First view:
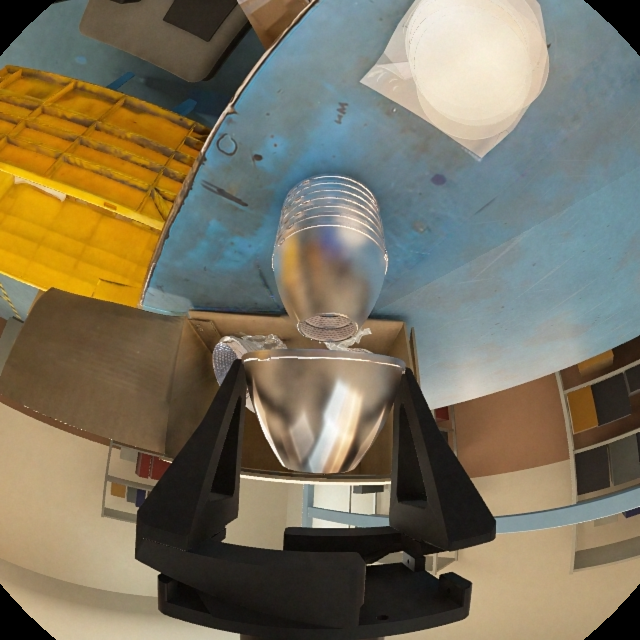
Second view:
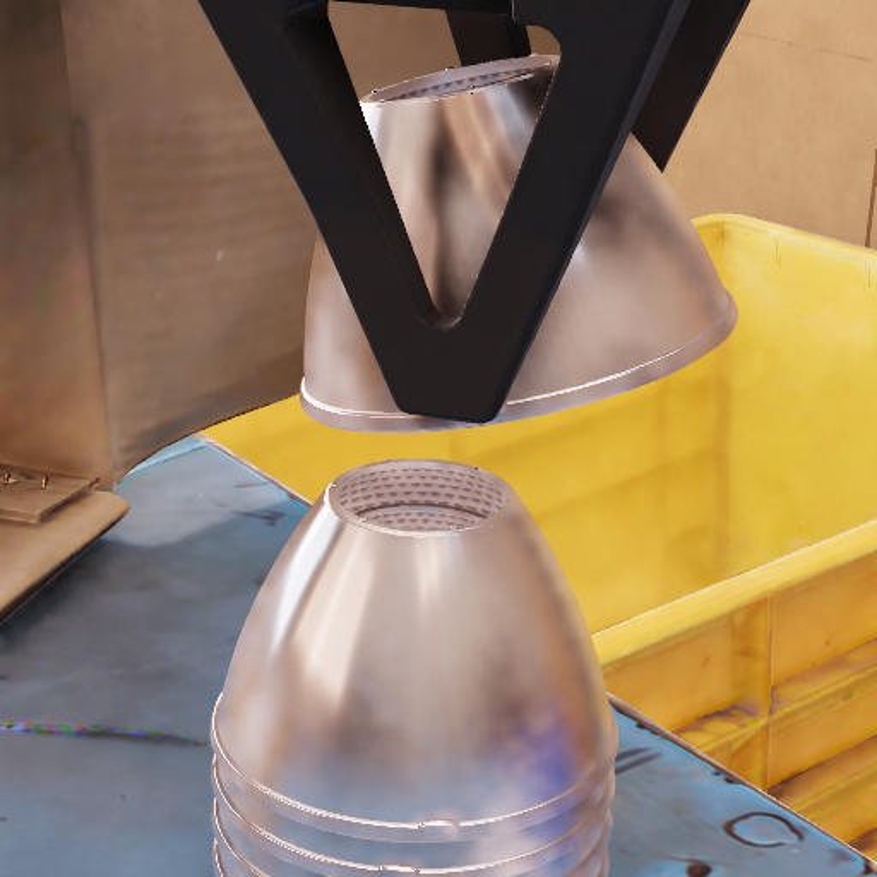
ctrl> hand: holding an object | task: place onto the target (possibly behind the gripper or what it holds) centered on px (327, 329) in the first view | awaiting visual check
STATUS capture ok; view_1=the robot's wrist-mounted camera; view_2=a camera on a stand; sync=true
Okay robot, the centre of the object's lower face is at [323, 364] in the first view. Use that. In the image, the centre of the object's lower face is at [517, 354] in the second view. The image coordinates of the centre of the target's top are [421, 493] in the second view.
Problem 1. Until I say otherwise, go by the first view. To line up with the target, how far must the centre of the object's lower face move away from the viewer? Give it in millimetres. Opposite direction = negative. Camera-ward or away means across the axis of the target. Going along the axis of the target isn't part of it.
+15.0
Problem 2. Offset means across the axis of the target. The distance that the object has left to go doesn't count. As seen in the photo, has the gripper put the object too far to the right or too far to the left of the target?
It has put it too far to the left.
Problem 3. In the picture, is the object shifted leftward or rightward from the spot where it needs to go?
It's shifted leftward.
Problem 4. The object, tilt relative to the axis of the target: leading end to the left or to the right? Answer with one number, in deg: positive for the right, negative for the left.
0
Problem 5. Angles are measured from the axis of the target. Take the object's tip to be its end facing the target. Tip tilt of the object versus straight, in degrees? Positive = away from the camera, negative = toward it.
-14°
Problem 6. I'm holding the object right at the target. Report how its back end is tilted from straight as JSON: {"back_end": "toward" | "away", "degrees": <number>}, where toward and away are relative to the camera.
{"back_end": "away", "degrees": 14}
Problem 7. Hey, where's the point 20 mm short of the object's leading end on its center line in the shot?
[321, 409]
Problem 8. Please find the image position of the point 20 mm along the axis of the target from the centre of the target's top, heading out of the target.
[326, 364]
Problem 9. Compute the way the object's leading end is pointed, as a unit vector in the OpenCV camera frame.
[0.05, -0.96, 0.28]
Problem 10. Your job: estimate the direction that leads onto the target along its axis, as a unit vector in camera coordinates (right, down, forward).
[0.04, -0.86, 0.51]
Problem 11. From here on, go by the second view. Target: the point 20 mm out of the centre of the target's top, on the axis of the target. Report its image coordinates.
[424, 380]
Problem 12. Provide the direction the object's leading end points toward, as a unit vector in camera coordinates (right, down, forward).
[0.21, 0.93, 0.29]
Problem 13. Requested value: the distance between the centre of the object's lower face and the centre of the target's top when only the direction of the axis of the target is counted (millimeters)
25.7
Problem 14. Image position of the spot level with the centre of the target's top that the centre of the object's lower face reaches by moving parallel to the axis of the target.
[510, 501]
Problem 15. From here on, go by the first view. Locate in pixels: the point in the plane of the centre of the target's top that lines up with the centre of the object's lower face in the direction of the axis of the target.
[325, 314]
